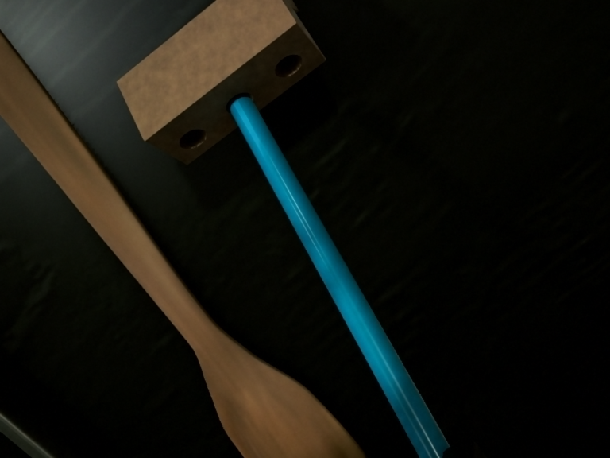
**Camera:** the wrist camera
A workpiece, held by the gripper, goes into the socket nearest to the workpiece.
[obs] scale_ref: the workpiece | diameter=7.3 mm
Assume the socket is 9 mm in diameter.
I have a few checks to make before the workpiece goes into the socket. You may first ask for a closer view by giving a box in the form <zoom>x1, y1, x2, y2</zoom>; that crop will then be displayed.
<zoom>190, 70, 310, 190</zoom>
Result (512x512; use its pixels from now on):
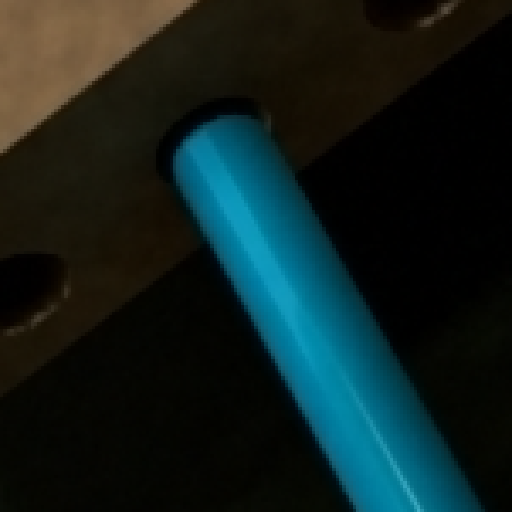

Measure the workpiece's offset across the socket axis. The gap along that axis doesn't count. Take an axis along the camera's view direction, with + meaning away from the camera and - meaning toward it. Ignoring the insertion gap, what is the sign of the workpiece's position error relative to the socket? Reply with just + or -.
-

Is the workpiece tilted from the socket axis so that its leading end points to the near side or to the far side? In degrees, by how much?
near side, 0.2°
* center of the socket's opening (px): (213, 142)
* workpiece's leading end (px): (215, 144)
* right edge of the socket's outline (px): (269, 111)
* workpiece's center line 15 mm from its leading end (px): (305, 305)
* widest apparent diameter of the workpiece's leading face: 104 px
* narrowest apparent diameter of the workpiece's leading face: 62 px
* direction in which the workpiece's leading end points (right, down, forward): [-0.45, -0.80, 0.40]
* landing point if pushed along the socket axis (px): (203, 122)
